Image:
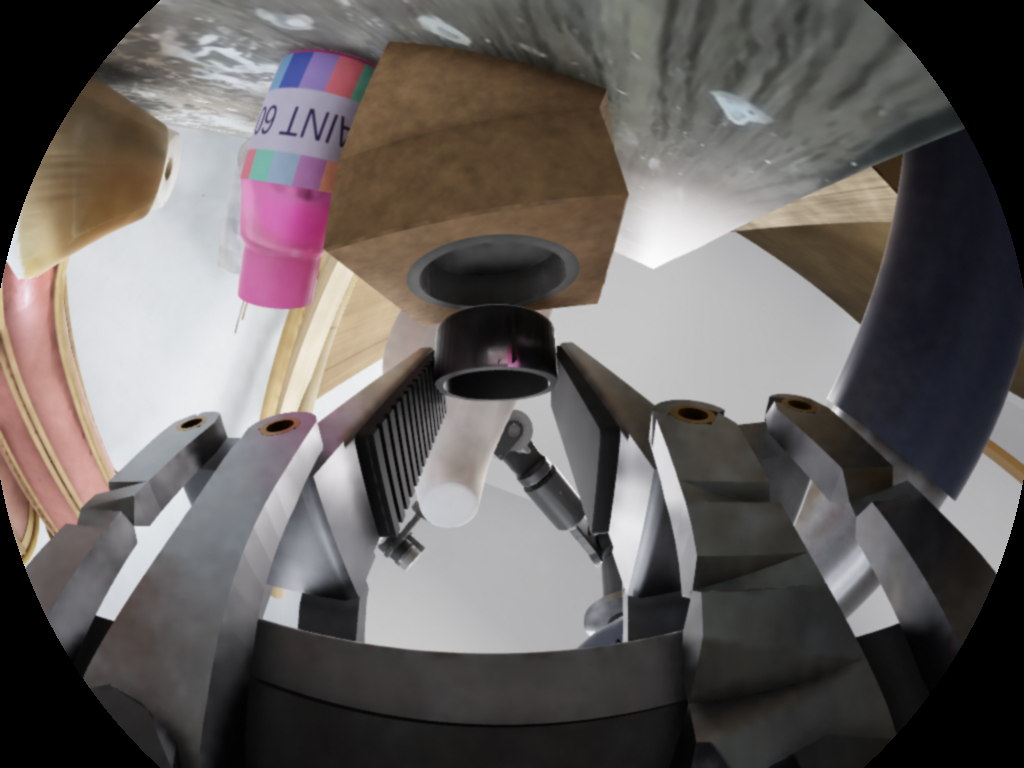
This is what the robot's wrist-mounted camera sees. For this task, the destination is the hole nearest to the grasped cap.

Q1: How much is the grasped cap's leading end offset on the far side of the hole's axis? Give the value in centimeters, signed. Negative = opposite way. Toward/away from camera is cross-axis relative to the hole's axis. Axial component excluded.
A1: 1.87
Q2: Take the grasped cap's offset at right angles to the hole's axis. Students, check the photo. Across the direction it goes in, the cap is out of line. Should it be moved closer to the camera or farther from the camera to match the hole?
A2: Closer
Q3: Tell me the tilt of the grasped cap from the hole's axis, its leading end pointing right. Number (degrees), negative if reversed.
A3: 3
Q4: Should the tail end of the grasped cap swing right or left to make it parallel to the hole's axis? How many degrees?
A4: 3 degrees right
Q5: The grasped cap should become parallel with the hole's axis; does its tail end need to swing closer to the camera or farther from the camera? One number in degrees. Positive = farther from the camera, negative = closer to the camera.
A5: 8
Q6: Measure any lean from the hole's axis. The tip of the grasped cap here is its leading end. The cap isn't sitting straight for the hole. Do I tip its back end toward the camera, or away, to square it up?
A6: Away
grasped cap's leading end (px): (495, 330)
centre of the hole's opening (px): (493, 279)
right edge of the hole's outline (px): (566, 275)
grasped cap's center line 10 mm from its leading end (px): (495, 362)
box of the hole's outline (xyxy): [419, 242, 567, 306]
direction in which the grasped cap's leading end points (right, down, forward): [-0.04, -0.96, 0.28]
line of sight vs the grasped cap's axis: 65 degrees
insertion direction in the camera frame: [-0.09, -0.99, 0.14]
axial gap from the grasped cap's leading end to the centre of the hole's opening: 0.80 cm
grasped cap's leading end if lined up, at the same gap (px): (495, 309)
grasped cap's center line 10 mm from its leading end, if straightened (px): (497, 363)
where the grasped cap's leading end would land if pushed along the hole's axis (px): (493, 305)
